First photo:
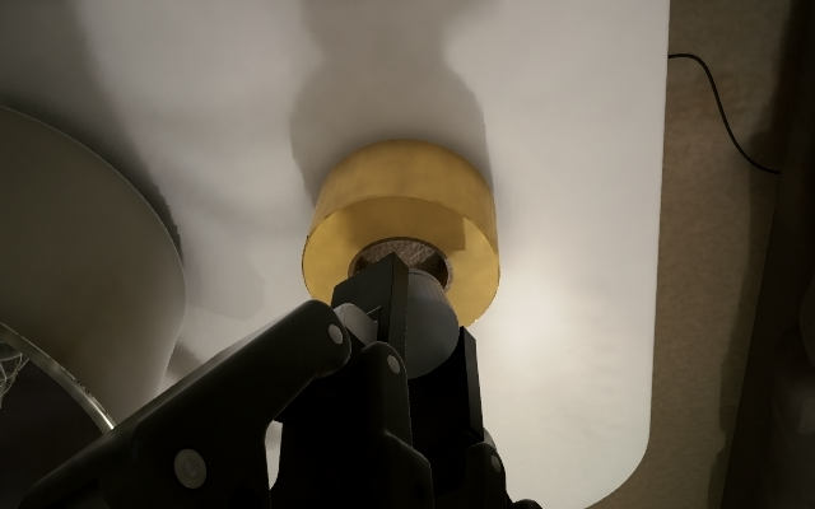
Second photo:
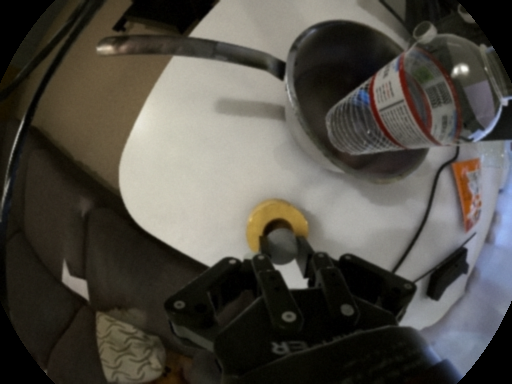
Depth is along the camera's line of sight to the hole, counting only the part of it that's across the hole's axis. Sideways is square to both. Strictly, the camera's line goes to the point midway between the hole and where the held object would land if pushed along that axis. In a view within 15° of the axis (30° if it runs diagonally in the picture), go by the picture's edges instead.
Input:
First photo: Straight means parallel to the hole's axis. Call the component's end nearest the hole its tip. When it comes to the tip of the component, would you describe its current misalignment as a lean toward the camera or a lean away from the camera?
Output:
Away
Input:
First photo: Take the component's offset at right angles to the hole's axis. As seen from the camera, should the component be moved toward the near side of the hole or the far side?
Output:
far
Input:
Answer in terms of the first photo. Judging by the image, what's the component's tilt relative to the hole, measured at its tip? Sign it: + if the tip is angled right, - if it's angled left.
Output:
-14°
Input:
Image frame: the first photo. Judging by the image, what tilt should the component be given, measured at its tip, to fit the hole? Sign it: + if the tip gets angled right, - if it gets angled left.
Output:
14°
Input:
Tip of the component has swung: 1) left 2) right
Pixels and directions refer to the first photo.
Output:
1
